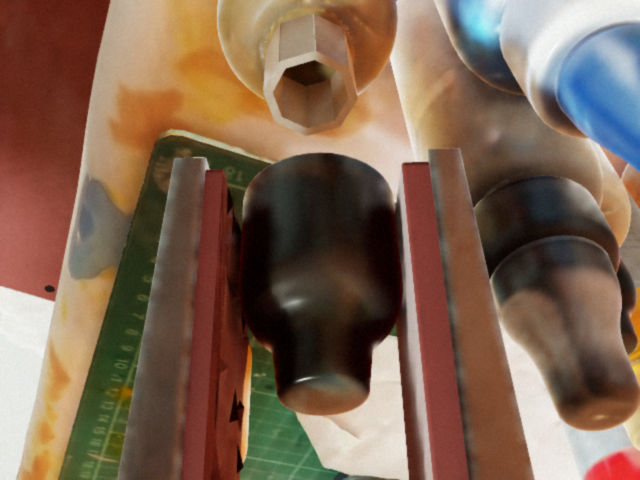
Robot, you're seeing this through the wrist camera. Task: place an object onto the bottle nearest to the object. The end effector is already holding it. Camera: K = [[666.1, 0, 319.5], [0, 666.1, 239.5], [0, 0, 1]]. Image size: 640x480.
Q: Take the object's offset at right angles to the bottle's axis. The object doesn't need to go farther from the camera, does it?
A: No, it doesn't.

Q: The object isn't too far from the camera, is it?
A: Yes, it is.

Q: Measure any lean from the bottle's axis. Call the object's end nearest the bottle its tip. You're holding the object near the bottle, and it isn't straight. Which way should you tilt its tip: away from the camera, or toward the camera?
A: away
